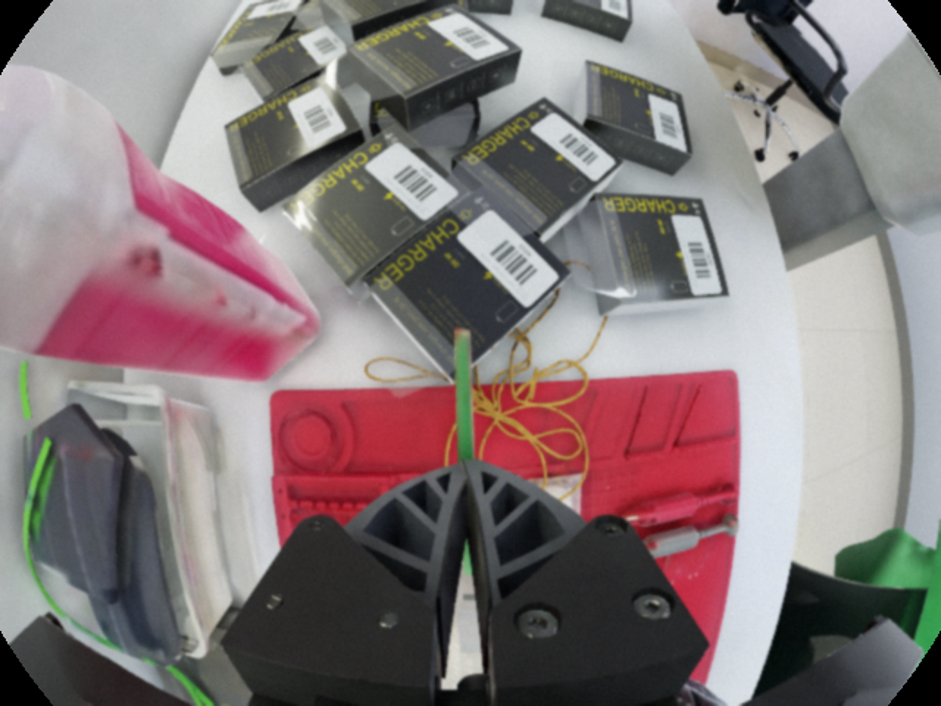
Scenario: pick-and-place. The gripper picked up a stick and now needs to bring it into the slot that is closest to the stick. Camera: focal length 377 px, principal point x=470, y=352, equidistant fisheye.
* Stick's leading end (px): x=470, y=574
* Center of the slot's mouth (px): x=471, y=597
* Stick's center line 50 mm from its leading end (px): x=468, y=515
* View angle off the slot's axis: 28°
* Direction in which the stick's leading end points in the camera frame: [0.02, 0.86, 0.50]
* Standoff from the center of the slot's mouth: 6.8 mm
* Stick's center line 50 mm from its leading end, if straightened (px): x=468, y=505
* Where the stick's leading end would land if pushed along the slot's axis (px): x=470, y=581
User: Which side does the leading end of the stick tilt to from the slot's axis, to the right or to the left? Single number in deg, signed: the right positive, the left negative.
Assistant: 0
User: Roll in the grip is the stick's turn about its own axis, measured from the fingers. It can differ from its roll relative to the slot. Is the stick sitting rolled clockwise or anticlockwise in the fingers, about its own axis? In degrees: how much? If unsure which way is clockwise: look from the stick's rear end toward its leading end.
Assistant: Unclear from this view: probably between 23° clockwise and 5° anticlockwise. A closer look or another angle would help.
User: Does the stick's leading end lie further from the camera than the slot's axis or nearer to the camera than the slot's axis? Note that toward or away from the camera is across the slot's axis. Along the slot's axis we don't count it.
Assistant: Further
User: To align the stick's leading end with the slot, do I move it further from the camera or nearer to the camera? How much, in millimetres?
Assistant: Nearer, 8.9 mm
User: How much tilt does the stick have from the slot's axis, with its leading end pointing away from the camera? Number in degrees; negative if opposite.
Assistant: 5
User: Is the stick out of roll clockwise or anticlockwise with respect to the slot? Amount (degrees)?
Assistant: Hard to tell from this view: somewhere between 34° clockwise and 6° clockwise. I'd look again from closer, or from another side.
